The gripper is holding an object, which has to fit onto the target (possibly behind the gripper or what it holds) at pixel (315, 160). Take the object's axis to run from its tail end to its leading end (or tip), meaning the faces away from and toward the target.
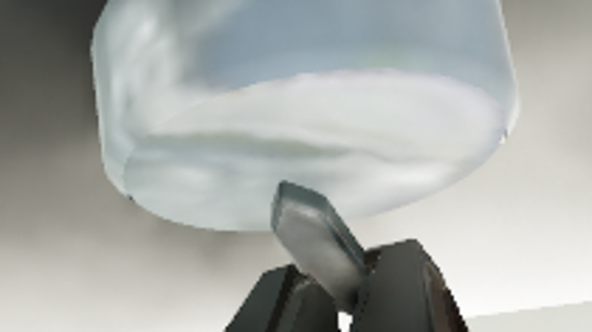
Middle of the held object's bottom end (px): (323, 243)
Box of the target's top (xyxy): [111, 62, 517, 235]
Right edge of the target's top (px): (517, 128)
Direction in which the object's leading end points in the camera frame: [0.01, -0.84, 0.55]
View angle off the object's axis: 56 degrees
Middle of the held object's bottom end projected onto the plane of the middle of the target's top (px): (310, 159)

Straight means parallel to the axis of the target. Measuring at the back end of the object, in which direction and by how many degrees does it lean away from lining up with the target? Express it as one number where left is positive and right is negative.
+8°

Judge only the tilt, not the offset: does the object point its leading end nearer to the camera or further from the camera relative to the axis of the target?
Further
